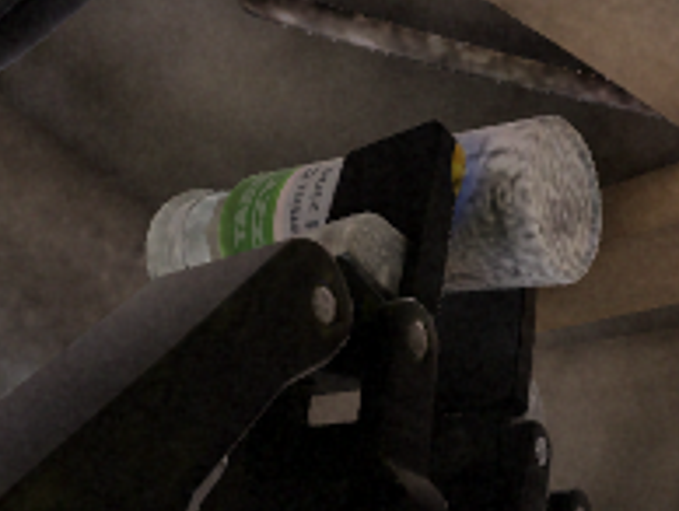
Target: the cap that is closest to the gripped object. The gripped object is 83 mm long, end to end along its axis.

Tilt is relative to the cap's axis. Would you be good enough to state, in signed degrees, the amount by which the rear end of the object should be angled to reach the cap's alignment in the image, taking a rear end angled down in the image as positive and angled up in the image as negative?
-10.2°

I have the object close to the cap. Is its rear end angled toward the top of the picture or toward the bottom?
Bottom

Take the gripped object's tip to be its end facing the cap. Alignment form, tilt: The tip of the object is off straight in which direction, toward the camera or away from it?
The tip is off straight by 1.8° toward the camera.

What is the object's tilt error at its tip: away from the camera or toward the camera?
The tip is off by 1.8° toward the camera.

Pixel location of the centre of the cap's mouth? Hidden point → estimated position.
[230, 247]

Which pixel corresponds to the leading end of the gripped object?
[245, 240]

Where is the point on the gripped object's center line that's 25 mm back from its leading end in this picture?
[321, 230]

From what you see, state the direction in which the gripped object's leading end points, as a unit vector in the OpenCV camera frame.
[-0.71, 0.12, 0.69]

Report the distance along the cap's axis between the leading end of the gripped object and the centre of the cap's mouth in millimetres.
6.2 mm

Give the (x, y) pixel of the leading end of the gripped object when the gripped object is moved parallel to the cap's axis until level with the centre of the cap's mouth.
[230, 246]

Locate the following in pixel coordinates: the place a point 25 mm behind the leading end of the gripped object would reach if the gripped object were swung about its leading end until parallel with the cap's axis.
[312, 211]

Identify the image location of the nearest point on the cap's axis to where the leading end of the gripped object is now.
[245, 241]
